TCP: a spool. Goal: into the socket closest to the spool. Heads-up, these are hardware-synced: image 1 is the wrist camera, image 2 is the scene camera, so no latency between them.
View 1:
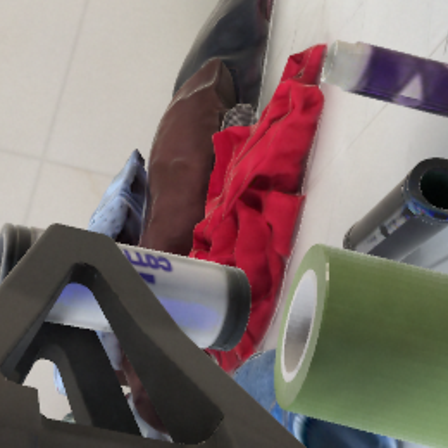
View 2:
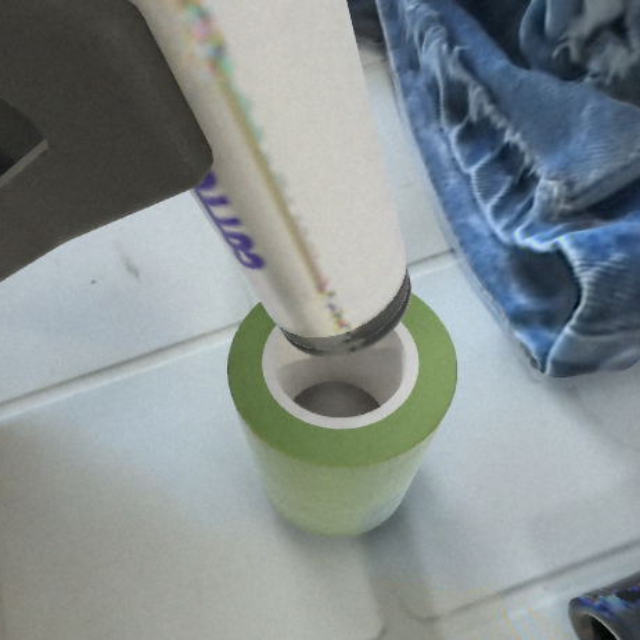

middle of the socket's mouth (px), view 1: [298, 324]
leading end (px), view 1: [231, 309]
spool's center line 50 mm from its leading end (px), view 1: [26, 271]
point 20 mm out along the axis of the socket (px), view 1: [214, 304]
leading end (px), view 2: [342, 301]
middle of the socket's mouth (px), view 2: [338, 358]
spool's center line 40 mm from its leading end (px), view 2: [221, 21]
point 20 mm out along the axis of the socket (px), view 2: [343, 283]
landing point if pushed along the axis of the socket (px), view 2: [338, 357]
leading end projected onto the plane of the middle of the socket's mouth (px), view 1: [298, 325]

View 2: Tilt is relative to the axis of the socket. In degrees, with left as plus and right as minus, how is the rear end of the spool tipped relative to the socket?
+17°

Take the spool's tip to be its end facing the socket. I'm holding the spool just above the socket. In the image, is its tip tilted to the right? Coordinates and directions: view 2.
Yes

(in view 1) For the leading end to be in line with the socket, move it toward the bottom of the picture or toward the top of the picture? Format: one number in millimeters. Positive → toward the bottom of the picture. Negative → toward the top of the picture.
0
